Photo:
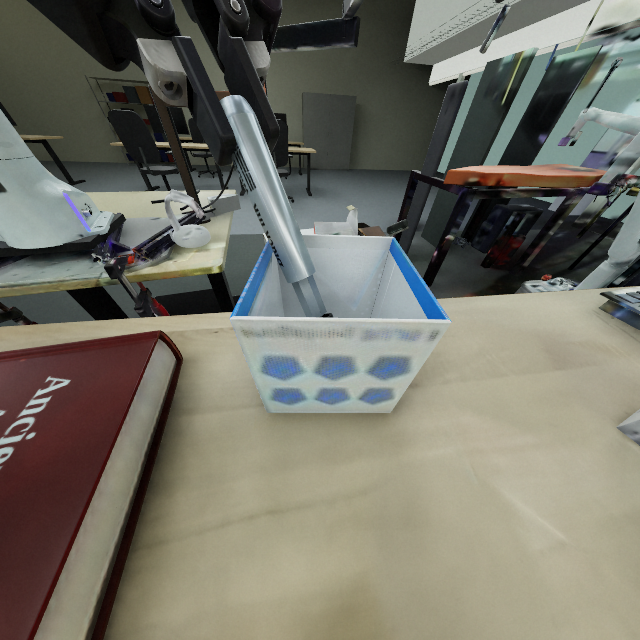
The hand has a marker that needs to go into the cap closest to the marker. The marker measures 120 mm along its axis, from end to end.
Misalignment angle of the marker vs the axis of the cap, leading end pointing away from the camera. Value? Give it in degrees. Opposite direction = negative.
11

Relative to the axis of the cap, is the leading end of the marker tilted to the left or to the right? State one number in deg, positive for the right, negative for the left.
1

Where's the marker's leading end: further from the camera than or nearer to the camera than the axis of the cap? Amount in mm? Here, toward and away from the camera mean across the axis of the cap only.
Hard to tell from this view: probably between 1 mm nearer and 15 mm further. I'd look again from closer, or from another side.

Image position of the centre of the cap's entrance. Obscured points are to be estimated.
(317, 318)

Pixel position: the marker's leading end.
(316, 314)

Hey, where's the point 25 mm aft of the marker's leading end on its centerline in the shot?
(303, 282)

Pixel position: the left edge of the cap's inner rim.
(306, 323)

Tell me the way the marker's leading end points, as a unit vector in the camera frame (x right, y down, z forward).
[0.35, 0.85, 0.39]

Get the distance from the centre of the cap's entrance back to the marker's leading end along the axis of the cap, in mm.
3

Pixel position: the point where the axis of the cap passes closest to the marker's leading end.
(316, 314)

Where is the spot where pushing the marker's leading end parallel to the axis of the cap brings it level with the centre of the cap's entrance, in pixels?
(317, 318)

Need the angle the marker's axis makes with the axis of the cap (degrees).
11
